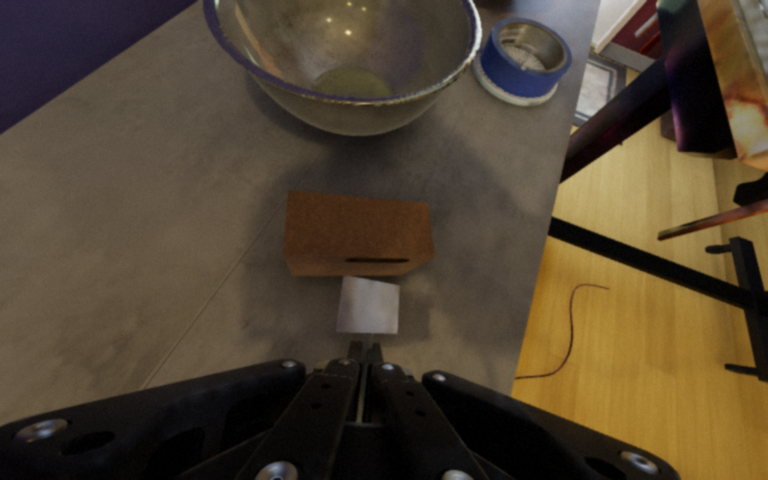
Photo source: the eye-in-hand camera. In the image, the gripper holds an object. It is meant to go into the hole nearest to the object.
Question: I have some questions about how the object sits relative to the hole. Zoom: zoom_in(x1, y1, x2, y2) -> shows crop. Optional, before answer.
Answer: zoom_in(240, 220, 480, 460)
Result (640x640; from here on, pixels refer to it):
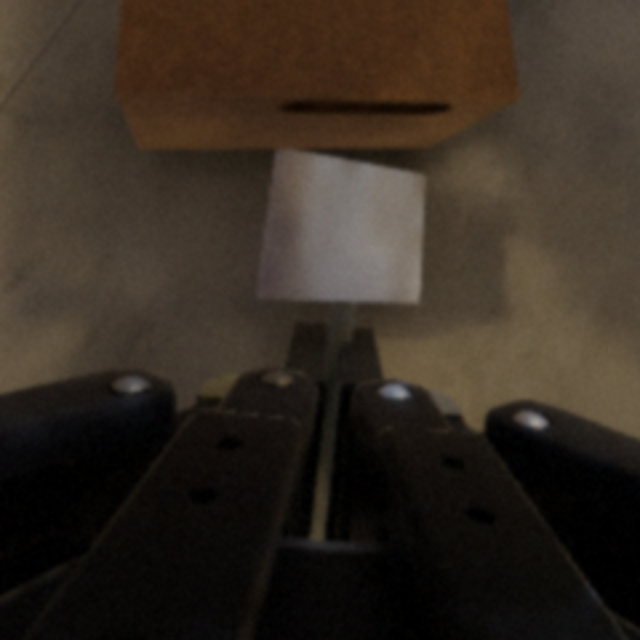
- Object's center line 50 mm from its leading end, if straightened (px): (367, 438)
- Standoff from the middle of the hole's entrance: 12 mm
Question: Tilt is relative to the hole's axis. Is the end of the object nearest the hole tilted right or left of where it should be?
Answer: right
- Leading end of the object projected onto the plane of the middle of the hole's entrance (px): (353, 108)
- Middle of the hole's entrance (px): (368, 108)
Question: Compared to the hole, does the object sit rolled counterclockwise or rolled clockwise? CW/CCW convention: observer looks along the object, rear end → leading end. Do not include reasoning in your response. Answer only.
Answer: Clockwise
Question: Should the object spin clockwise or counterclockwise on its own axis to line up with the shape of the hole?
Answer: Counterclockwise
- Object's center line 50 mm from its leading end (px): (331, 437)
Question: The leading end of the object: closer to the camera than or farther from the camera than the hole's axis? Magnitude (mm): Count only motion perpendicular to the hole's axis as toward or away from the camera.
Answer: Hard to tell from this view: somewhere between 2 mm closer and 9 mm farther. I'd look again from closer, or from another side.
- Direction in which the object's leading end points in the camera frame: [0.07, -0.95, 0.31]
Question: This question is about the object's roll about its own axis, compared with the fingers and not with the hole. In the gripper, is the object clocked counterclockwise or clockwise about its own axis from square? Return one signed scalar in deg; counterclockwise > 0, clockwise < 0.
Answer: -34
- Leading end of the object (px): (355, 164)
